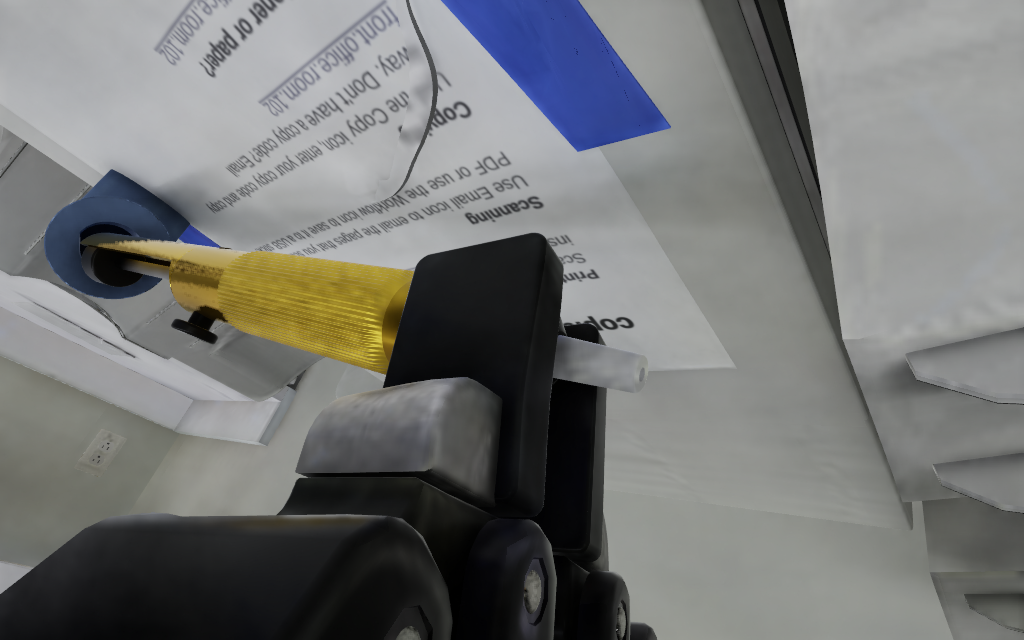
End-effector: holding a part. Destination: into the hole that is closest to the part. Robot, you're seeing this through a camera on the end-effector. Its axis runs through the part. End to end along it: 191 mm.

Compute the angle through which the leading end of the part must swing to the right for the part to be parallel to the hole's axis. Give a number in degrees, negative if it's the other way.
16

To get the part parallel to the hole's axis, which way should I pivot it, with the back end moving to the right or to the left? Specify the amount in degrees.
Left, 16°

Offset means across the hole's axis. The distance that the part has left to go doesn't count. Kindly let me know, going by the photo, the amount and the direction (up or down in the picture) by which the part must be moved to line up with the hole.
Up, 3.1 mm

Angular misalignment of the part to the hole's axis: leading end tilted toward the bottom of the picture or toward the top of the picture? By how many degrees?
Up, 4°

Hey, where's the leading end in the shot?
(109, 257)

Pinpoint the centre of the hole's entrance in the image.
(112, 248)

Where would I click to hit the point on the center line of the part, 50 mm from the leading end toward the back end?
(176, 271)

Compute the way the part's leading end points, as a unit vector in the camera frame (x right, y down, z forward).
[-0.82, -0.15, 0.56]

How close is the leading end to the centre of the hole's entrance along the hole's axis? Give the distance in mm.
Hard to tell from nearly end-on: about 0 to 20 mm. A look from the side would settle it.

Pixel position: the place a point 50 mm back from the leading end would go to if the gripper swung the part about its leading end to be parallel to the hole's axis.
(115, 261)

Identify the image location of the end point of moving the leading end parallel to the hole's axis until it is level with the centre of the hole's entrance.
(108, 257)
